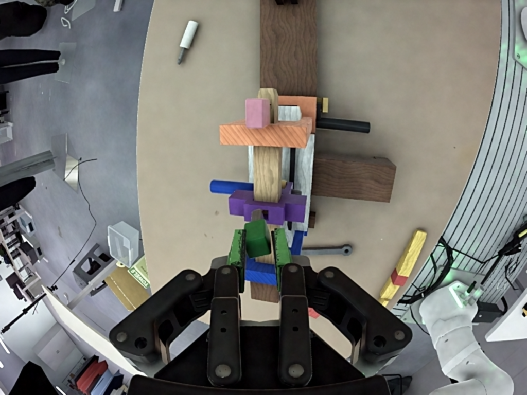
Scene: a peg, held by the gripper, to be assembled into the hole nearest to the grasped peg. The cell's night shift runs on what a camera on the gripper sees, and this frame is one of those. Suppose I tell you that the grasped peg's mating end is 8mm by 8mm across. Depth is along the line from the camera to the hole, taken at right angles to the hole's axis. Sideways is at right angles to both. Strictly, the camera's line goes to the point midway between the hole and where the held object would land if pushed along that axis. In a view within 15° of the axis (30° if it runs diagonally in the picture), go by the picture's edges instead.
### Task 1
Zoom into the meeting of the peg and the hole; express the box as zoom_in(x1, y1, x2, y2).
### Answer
zoom_in(190, 160, 290, 260)
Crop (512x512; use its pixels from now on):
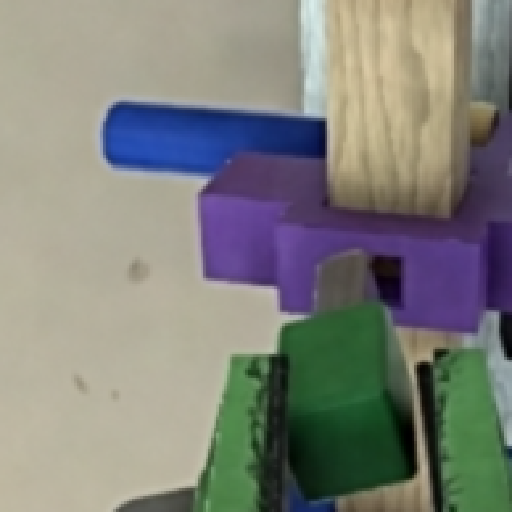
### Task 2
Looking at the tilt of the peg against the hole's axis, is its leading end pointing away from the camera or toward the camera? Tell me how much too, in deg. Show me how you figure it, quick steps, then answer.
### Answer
Leading end at [348, 265]
50 mm back along its center line: [343, 442]
If it were straight, that would be at [249, 437]
The difference has a component of 32.4 px toward the camera
At about 6.02 px/mm, that's 32.4 / 6.02 = 5.4 mm
Its tail end leans asin(5.4 / 50) = 6° that way, so its leading end points away from the camera
Answer: Away, 6°
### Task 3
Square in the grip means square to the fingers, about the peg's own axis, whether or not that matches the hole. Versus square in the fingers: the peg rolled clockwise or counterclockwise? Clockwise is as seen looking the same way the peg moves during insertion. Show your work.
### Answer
Across its leading end, its midline runs from [331, 269] to [366, 260]
Square in the fingers, that would run from [330, 265] to [367, 265]
So it's rolled about 16° counterclockwise
Answer: Counterclockwise
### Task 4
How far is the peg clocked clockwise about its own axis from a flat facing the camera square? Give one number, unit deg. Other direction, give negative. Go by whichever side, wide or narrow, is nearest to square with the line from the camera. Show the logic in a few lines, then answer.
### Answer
Across its leading end, its midline runs from [331, 269] to [366, 260]
Square to the camera, that would run from [330, 264] to [367, 265]
So it's rolled about 18° counterclockwise
Answer: -18
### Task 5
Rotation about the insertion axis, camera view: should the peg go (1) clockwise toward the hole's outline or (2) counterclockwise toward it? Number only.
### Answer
1
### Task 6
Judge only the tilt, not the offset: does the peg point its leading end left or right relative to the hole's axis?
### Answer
Left
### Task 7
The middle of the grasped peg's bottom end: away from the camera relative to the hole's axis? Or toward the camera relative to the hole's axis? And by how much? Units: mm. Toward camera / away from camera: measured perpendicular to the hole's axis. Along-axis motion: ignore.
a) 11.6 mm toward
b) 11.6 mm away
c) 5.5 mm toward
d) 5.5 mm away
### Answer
c
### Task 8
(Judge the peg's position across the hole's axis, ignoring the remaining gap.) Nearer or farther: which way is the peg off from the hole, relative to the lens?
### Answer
Nearer
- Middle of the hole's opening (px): [376, 279]
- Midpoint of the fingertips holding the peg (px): [354, 410]
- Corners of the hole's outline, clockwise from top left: [349, 252], [402, 258], [402, 305], [350, 300]
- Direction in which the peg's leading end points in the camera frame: [-0.01, -0.40, 0.92]
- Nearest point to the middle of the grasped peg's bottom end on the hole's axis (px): [362, 305]
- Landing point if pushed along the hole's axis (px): [363, 240]
